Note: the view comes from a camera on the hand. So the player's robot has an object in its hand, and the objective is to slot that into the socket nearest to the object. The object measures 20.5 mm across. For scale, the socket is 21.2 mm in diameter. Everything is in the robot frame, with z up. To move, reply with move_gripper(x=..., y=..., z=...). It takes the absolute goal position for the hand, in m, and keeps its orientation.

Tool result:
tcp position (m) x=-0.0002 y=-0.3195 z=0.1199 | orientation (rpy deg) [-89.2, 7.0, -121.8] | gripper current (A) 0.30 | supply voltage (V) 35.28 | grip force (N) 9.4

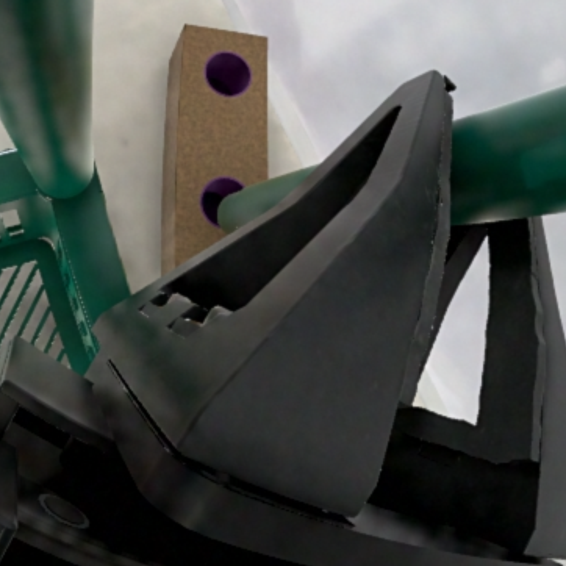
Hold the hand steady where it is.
move_gripper(x=-0.0002, y=-0.3195, z=0.1199)
